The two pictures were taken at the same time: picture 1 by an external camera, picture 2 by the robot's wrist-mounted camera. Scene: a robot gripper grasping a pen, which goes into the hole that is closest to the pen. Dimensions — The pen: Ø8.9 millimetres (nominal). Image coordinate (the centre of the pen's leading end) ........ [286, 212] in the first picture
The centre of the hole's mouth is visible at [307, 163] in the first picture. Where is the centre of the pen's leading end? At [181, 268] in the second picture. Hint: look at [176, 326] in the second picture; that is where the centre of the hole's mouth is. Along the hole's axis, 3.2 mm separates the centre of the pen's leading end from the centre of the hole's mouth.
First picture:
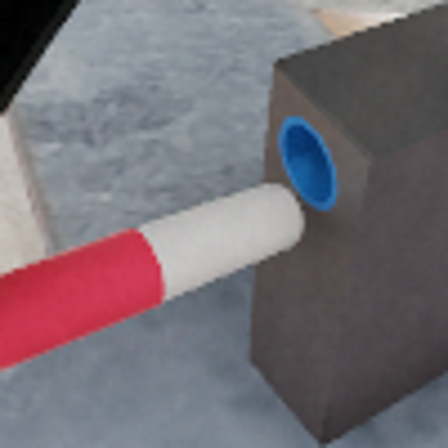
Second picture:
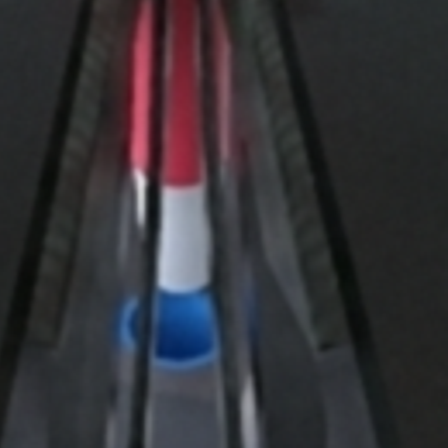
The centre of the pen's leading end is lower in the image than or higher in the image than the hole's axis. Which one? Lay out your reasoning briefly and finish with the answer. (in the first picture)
Leading end at [286, 212], hole at [307, 163]
Gap along the axis ≈ 3.2 mm
Pushed straight in, it lands at [307, 202]
Its miss has a component of 35.8 px down in the image
Scale that way ≈ 8.45 px/mm
Offset = 35.8 / 8.45 = 4.2 mm
Answer: Lower
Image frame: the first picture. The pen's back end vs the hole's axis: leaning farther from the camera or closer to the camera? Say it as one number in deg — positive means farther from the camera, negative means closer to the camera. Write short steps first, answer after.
If it were straight, the pen would be seen about 64° from end-on
It's seen about 56° from end-on
Its back end leans 64 - 56 = 8° closer to the camera, so its leading end points farther from the camera
Answer: -8
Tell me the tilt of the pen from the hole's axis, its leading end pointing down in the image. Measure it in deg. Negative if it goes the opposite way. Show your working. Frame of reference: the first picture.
Leading end at [286, 212]
30 mm back along its center line: [65, 297]
If it were straight, that would be at [61, 316]
The difference has a component of 16.1 px up in the image
At about 9.58 px/mm, that's 16.1 / 9.58 = 1.7 mm
Its back end leans asin(1.7 / 30) = 3° that way, so its leading end points down in the image
Answer: 3
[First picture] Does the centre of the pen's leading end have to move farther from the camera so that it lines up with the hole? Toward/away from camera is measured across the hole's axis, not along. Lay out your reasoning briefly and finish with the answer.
The first picture: leading end at [286, 212], hole at [307, 163]
The second picture: leading end at [181, 268], hole at [176, 326]
Let g be the gap along the axis, d the offset away from the first picture's camera, and s the offset downward in the first picture
s ≈ 4.2 mm
In the first picture it looks 4.7 mm out along the axis: 0.88 g + 0.47 d - 0.01 s = 4.7
In the second picture it looks -0.1 mm across the axis (right is positive): 0.72 d - 0.69 s = -0.1
Solving: g = 3.3 mm, d = 3.9 mm
Answer: No
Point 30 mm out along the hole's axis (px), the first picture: [79, 263]
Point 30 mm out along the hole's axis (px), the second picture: [195, 124]
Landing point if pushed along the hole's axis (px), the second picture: [179, 286]
